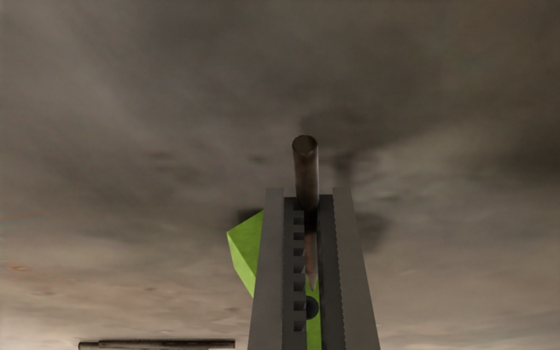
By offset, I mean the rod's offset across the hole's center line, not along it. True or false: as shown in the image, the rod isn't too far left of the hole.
True
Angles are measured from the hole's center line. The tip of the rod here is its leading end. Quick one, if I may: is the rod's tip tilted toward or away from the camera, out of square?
Toward
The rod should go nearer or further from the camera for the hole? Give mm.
Nearer, 3.8 mm.
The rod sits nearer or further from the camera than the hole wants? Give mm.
Further, 3.8 mm.
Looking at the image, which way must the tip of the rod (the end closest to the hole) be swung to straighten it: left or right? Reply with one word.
left
